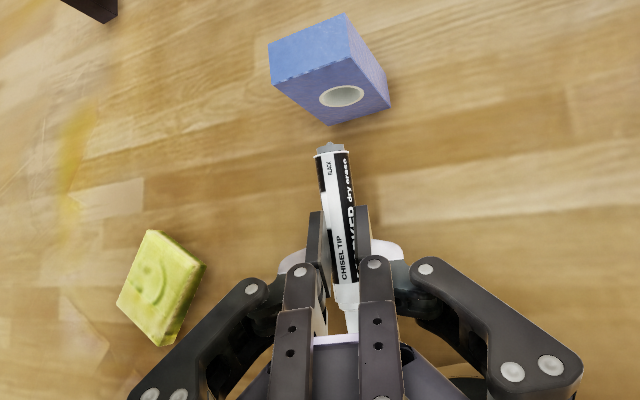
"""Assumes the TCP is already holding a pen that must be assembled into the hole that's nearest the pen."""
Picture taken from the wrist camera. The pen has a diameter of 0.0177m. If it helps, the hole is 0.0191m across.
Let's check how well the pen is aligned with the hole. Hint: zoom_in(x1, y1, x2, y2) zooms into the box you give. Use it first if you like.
zoom_in(180, 50, 420, 290)
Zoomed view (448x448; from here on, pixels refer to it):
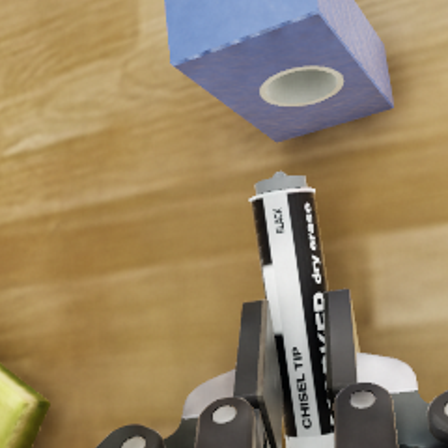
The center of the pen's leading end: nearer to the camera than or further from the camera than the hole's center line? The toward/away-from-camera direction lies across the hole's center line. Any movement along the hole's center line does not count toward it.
Further
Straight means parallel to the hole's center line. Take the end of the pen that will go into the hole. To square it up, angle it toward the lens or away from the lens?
Away from the lens
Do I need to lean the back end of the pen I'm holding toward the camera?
Yes.
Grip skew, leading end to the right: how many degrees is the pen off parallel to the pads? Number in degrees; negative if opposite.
0
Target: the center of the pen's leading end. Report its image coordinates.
[278, 171]
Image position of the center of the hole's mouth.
[301, 87]
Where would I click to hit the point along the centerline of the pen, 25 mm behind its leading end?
[292, 264]
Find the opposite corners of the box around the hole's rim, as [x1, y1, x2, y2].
[266, 69, 337, 103]
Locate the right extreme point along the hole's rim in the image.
[337, 82]
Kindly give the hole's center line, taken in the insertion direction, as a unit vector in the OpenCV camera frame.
[-0.11, -0.97, 0.21]
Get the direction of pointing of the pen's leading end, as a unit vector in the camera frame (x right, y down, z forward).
[-0.14, -0.99, 0.03]
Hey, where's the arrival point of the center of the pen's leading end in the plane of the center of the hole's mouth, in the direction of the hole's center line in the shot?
[269, 98]
